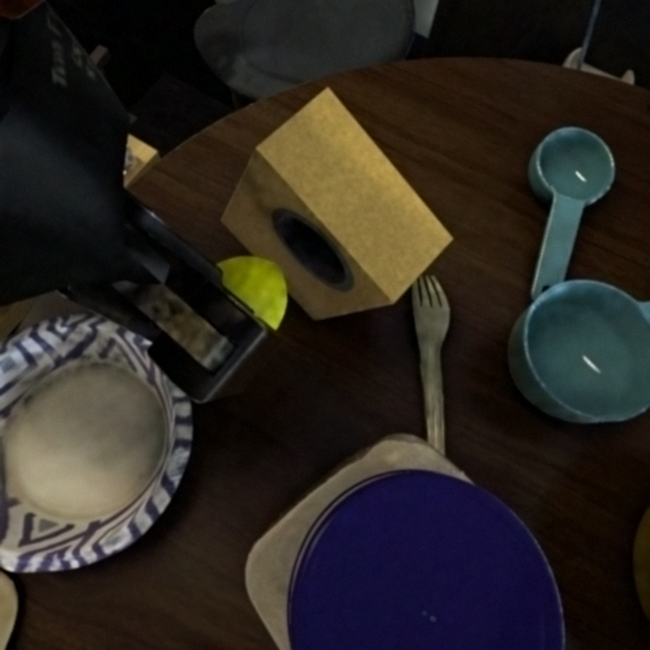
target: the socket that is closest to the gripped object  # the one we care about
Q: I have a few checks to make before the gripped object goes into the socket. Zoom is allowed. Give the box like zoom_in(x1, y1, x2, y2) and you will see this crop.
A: zoom_in(210, 140, 370, 300)
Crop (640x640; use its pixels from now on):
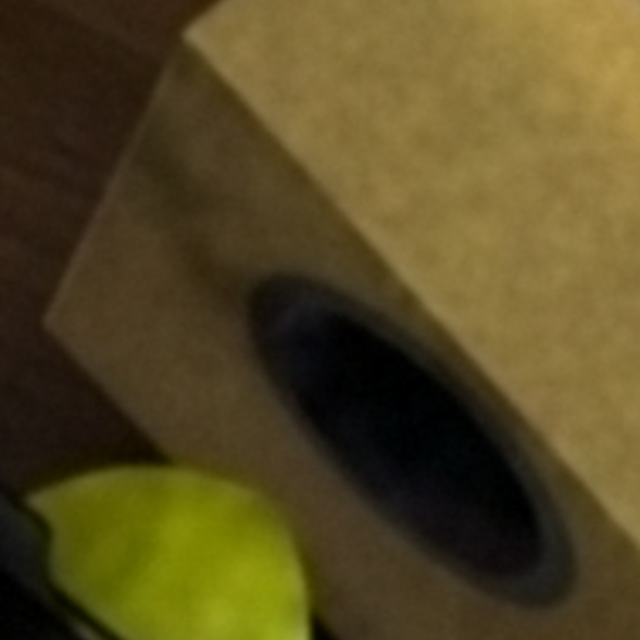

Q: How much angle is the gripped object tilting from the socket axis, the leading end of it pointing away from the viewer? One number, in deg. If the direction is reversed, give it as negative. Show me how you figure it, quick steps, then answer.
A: Leading end at (270, 504)
20 mm back along its center line: (163, 611)
If it were straight, that would be at (161, 608)
The difference has a component of 0.4 px away from the viewer
At about 1.72 px/mm, that's 0.4 / 1.72 = 0.2 mm
Its tail end leans asin(0.2 / 20) = 1° that way, so its leading end points toward the viewer
=> -1

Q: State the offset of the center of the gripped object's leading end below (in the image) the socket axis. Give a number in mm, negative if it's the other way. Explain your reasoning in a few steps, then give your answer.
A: Leading end at (270, 504), socket at (407, 448)
Gap along the axis ≈ 20.8 mm
Pushed straight in, it lands at (379, 401)
Its miss has a component of 53.3 px toward the top of the picture
Scale that way ≈ 7.54 px/mm
Offset = 53.3 / 7.54 = 7.1 mm
=> -7.1

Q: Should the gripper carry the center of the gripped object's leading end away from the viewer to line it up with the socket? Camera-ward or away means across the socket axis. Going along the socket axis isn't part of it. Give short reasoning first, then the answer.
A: Leading end at (270, 504), socket at (407, 448)
Gap along the axis ≈ 20.8 mm
Pushed straight in, it lands at (379, 401)
Its miss has a component of 12.1 px toward the viewer
Scale that way ≈ 2.71 px/mm
Offset = 12.1 / 2.71 = 4.5 mm
=> yes

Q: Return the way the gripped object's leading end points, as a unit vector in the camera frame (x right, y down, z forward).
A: [0.66, -0.71, 0.26]

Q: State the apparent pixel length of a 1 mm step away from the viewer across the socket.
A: 2.7
